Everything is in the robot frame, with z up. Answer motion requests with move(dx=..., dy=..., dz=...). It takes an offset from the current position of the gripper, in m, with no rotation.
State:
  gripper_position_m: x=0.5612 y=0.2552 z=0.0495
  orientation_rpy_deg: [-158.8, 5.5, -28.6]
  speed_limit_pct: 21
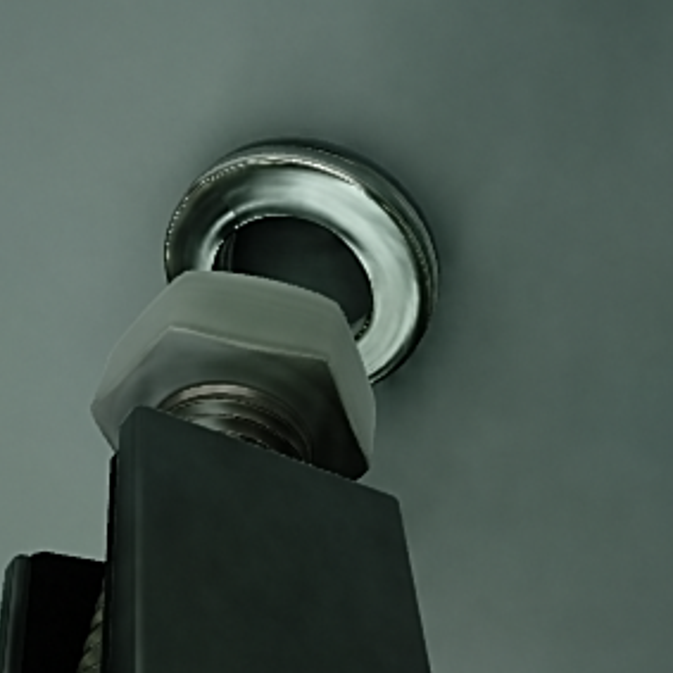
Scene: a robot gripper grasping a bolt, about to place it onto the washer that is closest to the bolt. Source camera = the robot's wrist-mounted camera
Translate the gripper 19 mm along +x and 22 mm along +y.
move(dx=0.0190, dy=0.0220, dz=0.0000)
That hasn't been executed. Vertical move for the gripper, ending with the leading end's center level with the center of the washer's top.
move(dx=0.0000, dy=0.0000, dz=-0.0155)
